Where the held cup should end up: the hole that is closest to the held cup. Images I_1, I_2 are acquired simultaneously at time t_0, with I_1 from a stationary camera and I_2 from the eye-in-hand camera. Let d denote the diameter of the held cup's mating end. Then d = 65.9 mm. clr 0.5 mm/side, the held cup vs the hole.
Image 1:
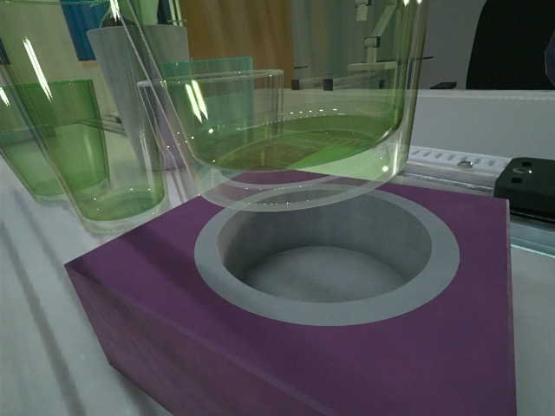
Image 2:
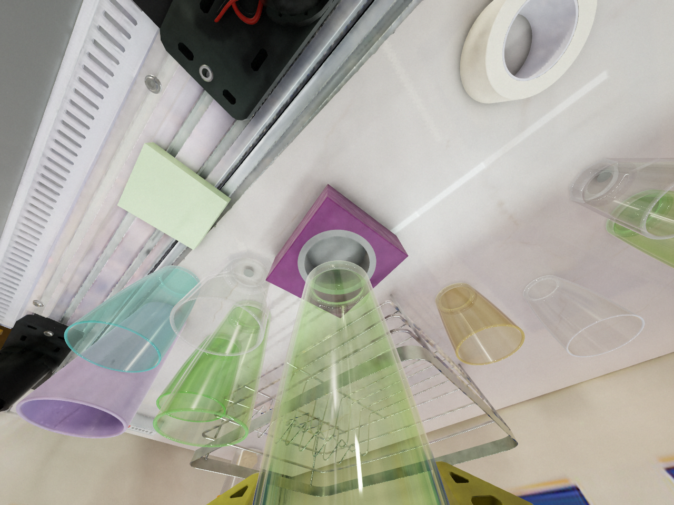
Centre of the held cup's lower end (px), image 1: [297, 163]
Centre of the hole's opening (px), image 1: [319, 229]
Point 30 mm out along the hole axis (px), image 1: [317, 139]
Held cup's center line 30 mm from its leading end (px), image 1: [281, 51]
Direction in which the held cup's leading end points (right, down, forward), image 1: [0.16, 0.88, 0.45]
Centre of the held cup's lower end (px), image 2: [337, 284]
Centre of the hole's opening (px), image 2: [337, 265]
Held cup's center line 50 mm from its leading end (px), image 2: [340, 331]
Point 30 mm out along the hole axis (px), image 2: [337, 284]
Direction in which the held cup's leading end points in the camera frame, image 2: [-0.04, -0.60, 0.80]
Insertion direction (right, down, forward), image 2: [-0.03, -0.52, 0.85]
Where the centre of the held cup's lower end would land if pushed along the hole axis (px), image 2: [336, 270]
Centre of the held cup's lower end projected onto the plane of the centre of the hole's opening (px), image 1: [300, 231]
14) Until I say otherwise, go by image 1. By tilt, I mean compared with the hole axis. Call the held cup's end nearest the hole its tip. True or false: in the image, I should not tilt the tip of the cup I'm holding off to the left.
False
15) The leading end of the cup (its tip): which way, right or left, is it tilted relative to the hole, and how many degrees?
Right, 5°
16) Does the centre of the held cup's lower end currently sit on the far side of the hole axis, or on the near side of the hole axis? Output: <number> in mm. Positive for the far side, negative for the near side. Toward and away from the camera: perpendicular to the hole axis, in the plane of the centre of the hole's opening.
-0.8
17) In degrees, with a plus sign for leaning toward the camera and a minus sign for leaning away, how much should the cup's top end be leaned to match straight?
-2°
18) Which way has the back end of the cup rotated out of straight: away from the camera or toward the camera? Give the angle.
Toward the camera, 2°
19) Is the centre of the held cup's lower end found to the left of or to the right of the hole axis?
Left
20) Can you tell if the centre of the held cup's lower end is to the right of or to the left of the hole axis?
Left
